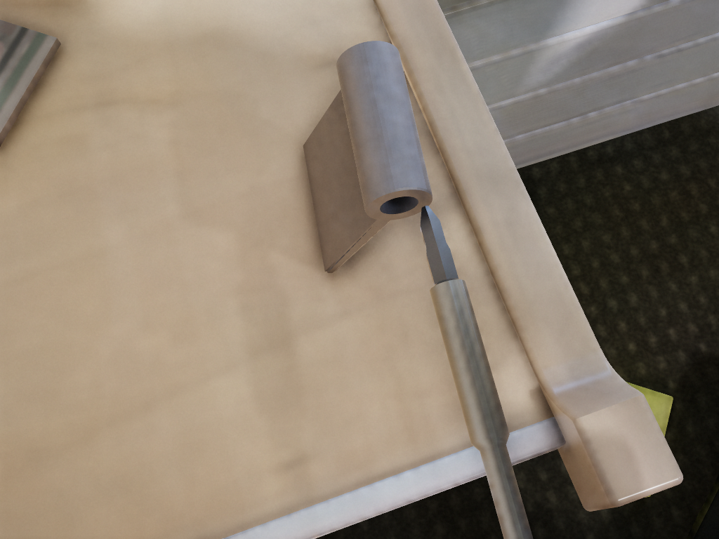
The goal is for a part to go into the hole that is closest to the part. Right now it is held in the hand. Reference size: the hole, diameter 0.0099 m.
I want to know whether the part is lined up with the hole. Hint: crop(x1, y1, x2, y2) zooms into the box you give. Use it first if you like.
crop(360, 170, 520, 330)
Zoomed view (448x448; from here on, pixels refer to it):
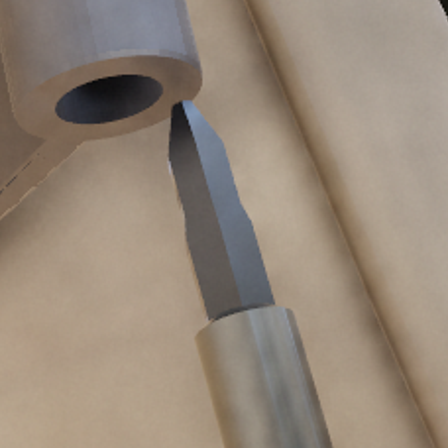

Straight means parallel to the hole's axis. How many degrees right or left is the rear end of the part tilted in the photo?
3° right.

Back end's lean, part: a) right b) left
a

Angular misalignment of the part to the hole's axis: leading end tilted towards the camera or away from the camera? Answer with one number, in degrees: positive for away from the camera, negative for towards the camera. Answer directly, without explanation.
0

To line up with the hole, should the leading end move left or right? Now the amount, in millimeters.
left, 6.2 mm

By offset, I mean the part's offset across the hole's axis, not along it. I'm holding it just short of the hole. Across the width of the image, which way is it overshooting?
To the right.
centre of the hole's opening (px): [109, 100]
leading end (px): [181, 105]
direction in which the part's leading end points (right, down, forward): [-0.22, -0.91, 0.35]
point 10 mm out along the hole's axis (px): [130, 201]
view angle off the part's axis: 66°
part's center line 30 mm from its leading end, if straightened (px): [253, 421]
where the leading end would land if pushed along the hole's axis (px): [177, 87]
